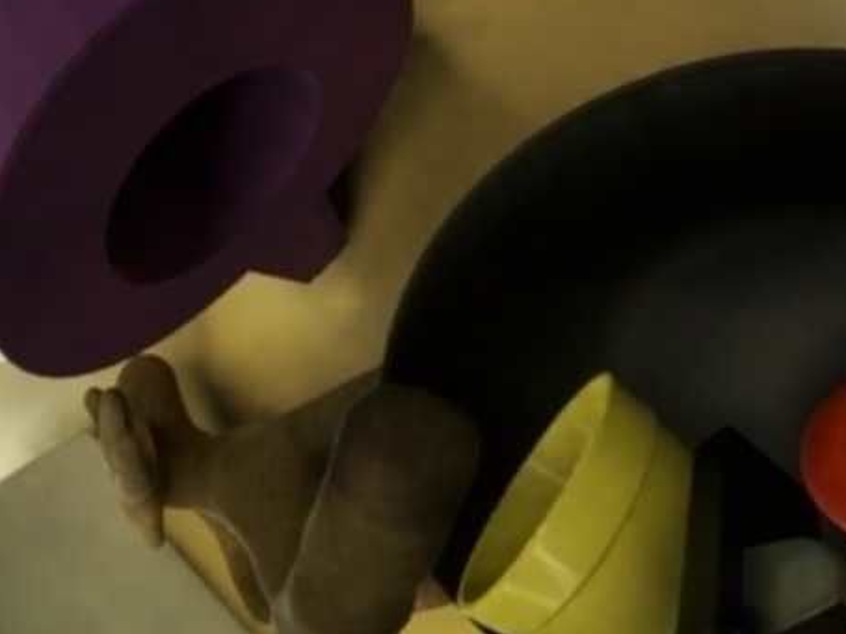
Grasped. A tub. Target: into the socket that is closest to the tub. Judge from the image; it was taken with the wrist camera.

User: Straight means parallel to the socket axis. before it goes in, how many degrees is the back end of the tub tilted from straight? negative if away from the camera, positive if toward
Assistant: +5°
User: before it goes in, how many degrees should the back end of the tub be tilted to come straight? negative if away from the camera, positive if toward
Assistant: -5°
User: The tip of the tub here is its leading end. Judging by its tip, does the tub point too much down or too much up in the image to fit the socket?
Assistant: down
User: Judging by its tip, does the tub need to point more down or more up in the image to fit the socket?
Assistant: up
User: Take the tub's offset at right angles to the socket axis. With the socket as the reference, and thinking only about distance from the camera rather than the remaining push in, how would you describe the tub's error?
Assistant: Closer to the camera than the target
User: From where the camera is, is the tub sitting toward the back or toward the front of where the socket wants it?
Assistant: front
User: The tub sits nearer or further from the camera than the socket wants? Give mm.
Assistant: Nearer, 2.3 mm.
